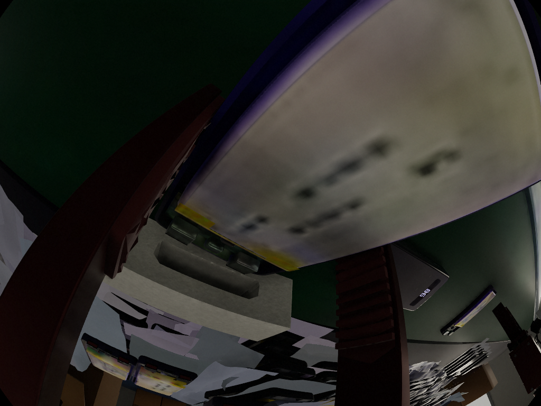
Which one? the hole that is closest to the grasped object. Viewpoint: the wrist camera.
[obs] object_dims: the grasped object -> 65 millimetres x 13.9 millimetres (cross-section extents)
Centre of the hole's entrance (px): (208, 272)
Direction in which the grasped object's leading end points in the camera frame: [-0.60, 0.36, 0.72]
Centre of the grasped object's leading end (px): (210, 246)
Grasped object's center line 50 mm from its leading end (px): (266, 216)
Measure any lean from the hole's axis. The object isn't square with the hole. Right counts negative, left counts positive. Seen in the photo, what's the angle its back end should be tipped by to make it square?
12.9°
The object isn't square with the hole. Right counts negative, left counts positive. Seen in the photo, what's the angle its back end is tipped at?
-12.9°
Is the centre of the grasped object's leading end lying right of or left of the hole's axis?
Left
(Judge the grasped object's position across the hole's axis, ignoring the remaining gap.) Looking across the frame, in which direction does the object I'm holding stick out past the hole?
To the left.
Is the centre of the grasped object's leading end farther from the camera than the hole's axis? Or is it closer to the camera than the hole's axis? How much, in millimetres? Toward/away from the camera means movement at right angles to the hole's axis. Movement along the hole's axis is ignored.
Farther, 3 mm
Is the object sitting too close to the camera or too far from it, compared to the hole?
Too far
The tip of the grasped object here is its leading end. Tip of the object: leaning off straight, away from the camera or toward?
Away
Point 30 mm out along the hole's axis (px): (226, 246)
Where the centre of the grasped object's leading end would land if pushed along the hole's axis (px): (201, 261)
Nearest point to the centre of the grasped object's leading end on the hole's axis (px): (218, 257)
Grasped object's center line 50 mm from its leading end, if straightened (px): (253, 178)
